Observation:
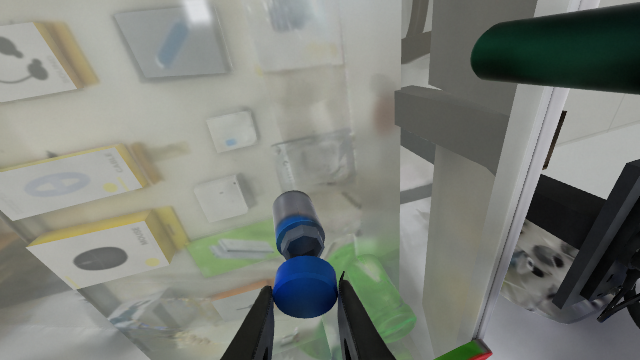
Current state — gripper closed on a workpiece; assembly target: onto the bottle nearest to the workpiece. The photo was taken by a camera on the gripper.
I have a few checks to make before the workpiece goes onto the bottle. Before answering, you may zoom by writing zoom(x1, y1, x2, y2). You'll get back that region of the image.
zoom(240, 210, 350, 320)
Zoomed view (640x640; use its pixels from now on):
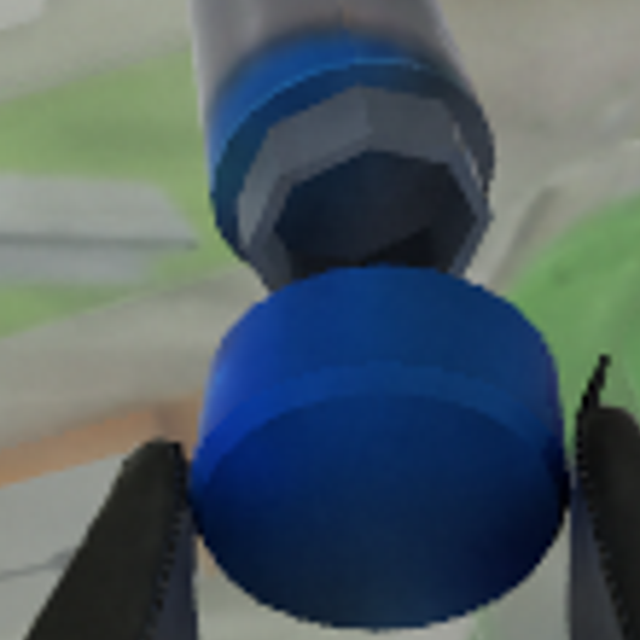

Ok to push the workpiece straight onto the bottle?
Not yet. Swing the workpiece's rear end 12° right and 2° to the far side, pivoting on its leading end. Shift the workpiece 2.1 mm right and 1.4 mm to the near side. Then slide it straight on.

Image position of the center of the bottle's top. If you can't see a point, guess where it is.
(371, 235)

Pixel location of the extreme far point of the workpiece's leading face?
(411, 513)

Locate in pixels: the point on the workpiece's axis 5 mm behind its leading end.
(382, 456)

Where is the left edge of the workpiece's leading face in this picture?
(209, 421)

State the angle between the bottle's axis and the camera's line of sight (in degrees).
45°

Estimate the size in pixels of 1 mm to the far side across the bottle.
9.0

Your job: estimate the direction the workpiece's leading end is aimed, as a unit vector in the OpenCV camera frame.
[-0.04, -0.45, 0.89]

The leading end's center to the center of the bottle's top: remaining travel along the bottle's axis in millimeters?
14.6 mm

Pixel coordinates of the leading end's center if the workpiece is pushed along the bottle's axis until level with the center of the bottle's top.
(349, 254)

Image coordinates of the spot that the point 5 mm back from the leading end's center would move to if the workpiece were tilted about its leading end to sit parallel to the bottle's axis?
(397, 455)
